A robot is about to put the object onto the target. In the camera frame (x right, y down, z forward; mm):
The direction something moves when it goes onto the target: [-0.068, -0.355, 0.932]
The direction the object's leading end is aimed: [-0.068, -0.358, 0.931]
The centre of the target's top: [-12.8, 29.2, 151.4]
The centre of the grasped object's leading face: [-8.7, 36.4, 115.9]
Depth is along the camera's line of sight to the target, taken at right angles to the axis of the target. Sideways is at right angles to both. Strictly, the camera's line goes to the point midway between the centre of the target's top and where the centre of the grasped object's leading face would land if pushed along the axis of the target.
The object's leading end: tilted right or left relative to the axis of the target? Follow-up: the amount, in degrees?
0°
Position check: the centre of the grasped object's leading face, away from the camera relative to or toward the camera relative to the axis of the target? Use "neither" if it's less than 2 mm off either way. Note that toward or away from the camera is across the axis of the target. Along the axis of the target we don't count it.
toward
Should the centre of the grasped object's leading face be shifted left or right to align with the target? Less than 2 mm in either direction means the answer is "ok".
ok
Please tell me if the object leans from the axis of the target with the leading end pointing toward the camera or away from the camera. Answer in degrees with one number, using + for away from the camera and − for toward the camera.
0
